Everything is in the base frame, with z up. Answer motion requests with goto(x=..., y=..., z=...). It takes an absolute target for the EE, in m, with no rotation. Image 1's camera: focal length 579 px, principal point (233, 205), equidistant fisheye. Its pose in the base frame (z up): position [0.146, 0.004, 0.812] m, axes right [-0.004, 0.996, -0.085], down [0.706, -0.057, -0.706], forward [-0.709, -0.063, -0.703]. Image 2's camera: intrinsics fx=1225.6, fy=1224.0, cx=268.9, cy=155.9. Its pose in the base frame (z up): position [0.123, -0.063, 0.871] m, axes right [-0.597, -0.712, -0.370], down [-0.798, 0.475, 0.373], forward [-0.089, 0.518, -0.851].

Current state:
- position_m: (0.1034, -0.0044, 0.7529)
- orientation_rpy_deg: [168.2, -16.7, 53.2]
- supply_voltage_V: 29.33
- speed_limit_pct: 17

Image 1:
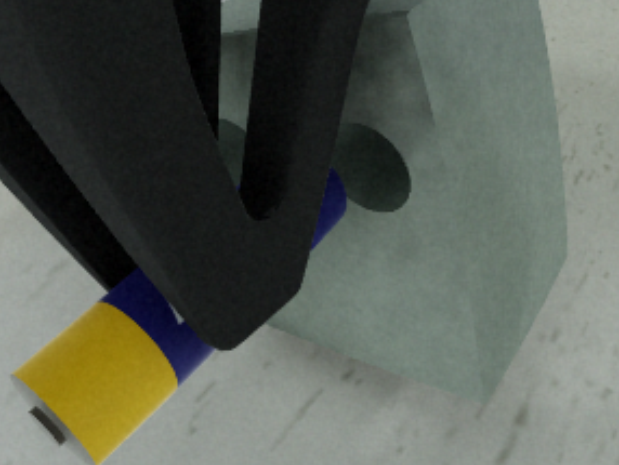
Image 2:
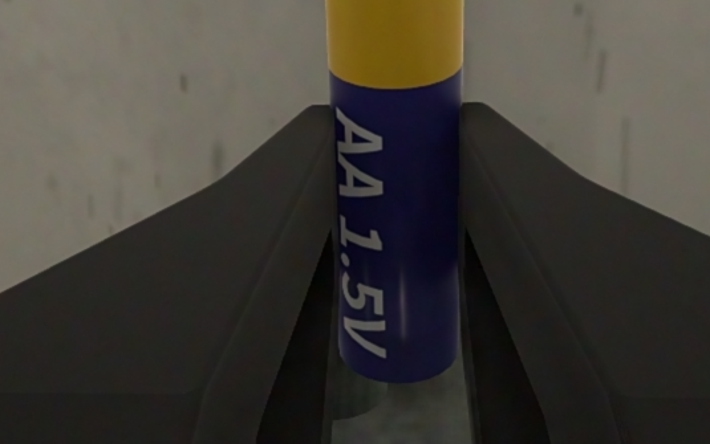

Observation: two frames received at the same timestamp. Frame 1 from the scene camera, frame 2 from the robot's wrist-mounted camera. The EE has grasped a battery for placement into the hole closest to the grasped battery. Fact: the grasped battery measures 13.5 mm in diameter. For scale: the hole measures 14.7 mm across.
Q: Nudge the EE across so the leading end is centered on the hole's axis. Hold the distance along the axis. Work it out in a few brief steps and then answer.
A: Now at (0.1034, -0.0044, 0.7529)
Move by (0.0049, 0.0054, 0.0049)
x: 0.1034 + 0.0049 = 0.1083
y: -0.0044 + 0.0054 = 0.0010
z: 0.7529 + 0.0049 = 0.7578
Final answer: goto(x=0.1083, y=0.0010, z=0.7578)
